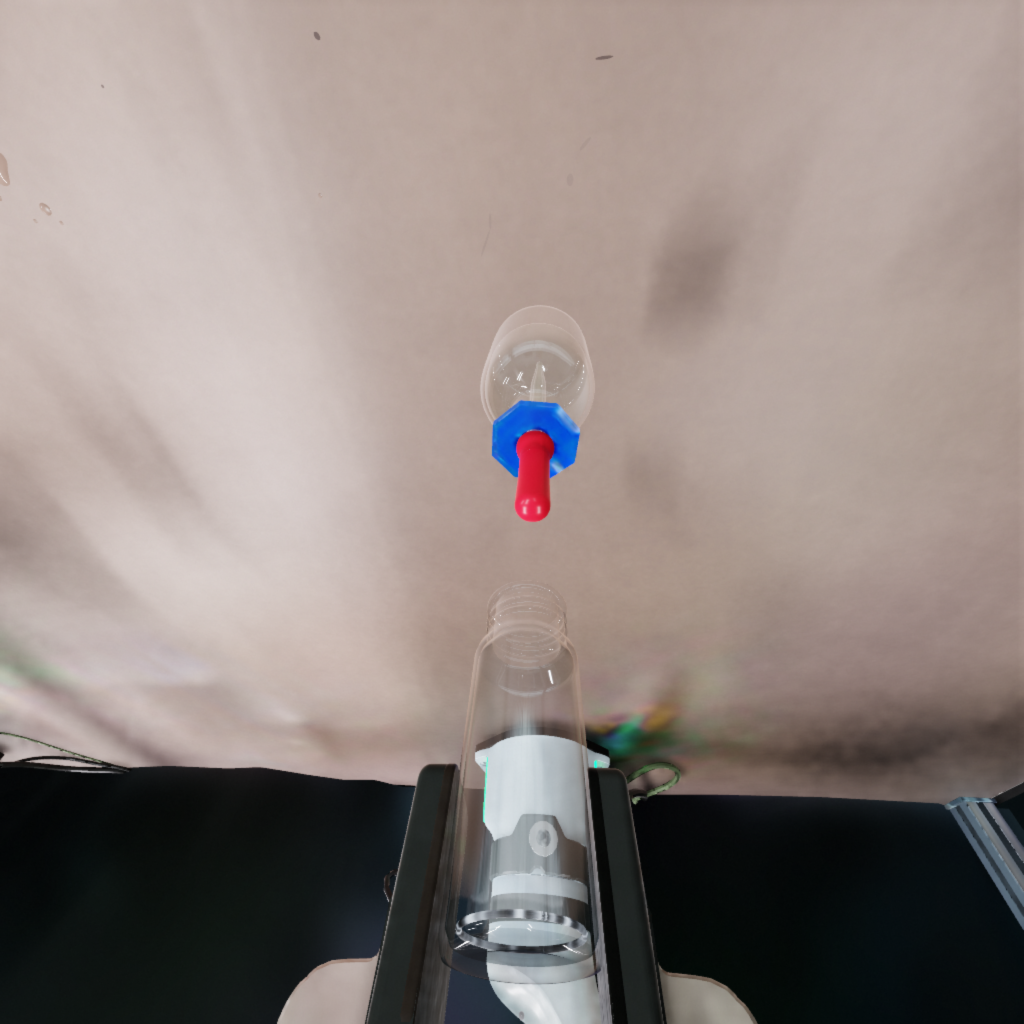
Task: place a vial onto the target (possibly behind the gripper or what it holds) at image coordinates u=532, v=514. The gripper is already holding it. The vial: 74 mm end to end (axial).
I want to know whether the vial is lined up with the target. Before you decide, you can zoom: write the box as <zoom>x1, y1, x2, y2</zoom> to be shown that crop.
<zoom>430, 440, 680, 690</zoom>
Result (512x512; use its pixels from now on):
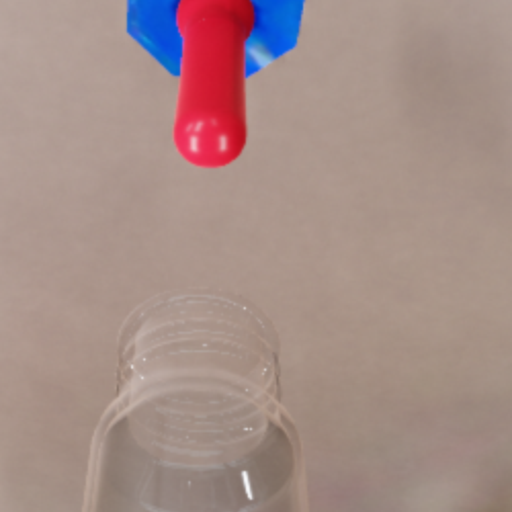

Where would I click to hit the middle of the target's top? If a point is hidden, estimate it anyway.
(209, 153)

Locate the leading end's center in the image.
(198, 343)

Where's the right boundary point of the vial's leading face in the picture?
(280, 347)

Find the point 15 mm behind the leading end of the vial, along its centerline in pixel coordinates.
(197, 429)

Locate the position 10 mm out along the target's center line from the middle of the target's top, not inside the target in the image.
(207, 194)

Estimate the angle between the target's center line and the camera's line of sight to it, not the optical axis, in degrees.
41

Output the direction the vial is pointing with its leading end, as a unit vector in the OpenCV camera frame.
[0.04, -0.56, 0.83]

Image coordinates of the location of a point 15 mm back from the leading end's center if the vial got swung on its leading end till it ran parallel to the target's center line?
(193, 437)

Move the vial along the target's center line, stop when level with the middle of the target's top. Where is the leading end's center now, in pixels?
(206, 180)

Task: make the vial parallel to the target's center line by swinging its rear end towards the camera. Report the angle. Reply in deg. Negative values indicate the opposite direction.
-7

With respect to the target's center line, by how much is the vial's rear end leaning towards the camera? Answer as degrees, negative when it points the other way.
7

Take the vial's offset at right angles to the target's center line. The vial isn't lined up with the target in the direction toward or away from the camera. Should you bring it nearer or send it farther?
Nearer

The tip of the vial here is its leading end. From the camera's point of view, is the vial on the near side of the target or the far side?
The far side.
